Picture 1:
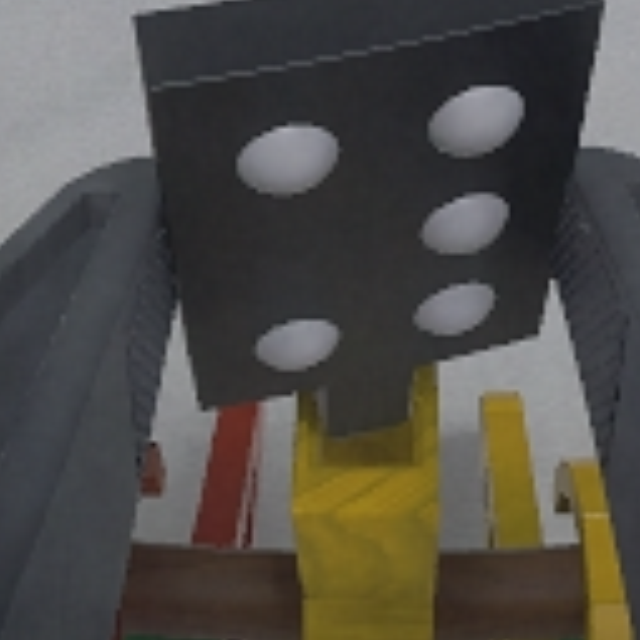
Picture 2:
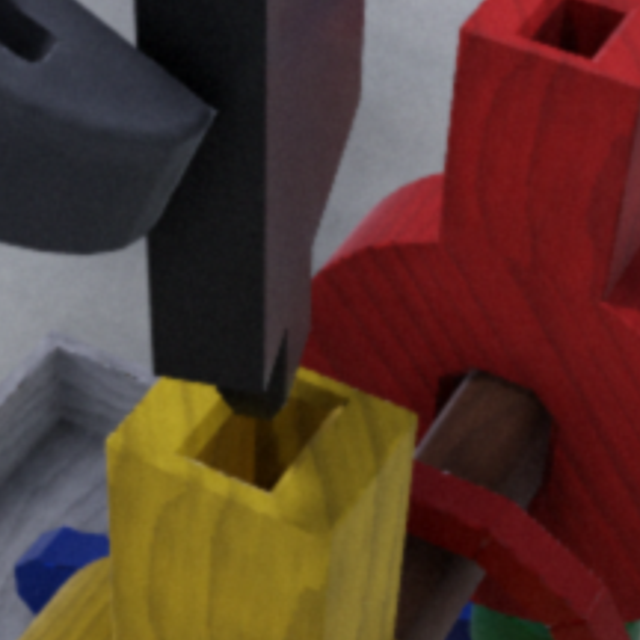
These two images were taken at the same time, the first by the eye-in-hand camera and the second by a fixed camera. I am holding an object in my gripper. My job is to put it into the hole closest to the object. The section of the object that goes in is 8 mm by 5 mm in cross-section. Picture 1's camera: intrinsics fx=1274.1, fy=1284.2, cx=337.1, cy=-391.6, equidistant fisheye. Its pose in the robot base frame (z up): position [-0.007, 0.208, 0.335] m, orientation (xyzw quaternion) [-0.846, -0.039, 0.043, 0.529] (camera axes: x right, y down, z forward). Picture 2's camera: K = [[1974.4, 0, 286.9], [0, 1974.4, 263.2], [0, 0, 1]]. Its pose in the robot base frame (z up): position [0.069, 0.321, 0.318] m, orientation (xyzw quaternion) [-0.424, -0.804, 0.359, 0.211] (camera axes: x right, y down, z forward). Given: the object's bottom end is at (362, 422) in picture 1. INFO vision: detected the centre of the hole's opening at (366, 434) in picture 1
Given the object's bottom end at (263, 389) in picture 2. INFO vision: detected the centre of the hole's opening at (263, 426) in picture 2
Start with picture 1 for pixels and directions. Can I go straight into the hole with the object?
No. Roll the object 16.0° clockwise, as seen from its tail end. Then push it straight in.
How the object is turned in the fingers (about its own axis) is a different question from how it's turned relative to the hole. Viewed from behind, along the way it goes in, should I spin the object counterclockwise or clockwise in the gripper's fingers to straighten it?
clockwise
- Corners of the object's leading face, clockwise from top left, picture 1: (321, 412), (391, 397), (403, 431), (331, 447)
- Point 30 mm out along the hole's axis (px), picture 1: (361, 267)
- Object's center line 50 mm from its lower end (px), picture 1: (370, 83)
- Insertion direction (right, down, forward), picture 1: [0.03, 0.90, 0.44]
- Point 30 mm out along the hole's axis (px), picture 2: (276, 82)
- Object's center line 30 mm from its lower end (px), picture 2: (265, 40)
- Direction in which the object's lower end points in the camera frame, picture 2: [-0.01, 0.74, 0.67]
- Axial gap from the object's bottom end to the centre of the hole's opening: 3.2 mm
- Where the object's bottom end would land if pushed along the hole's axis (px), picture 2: (262, 421)
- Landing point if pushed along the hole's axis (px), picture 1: (362, 436)
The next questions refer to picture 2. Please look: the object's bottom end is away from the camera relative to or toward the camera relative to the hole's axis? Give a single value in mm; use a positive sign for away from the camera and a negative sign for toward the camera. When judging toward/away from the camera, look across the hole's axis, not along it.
+0.5
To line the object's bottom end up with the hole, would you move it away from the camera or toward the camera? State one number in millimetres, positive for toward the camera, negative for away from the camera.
+0.5
